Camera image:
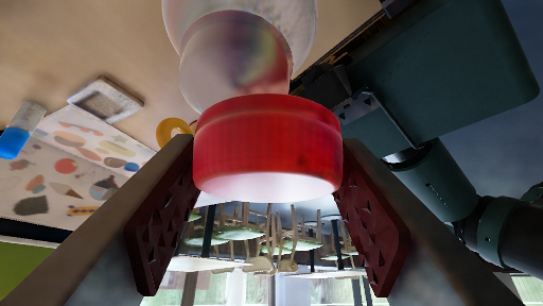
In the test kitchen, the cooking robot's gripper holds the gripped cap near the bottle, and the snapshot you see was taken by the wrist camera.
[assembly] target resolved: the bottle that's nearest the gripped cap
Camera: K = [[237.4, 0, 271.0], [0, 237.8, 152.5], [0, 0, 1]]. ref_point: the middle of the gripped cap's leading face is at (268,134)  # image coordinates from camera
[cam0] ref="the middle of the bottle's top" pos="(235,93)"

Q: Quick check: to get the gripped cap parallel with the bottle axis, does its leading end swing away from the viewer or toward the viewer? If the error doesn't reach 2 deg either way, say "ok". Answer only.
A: away

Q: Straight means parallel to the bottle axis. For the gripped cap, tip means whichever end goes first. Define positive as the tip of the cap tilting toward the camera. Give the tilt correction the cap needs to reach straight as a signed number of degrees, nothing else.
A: -9.2

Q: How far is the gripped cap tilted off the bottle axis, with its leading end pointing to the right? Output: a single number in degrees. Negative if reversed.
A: -0.7

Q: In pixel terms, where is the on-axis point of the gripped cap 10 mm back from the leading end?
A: (268,166)

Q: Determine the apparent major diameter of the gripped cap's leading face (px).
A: 143

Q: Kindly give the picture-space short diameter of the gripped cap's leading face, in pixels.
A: 66

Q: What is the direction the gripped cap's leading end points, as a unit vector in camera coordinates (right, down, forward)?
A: [0.01, -0.93, 0.37]

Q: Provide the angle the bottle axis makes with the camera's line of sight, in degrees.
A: 45.8

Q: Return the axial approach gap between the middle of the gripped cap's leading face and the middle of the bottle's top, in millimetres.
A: 16.5

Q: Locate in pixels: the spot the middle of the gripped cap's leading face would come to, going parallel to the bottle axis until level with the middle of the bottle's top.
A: (268,93)
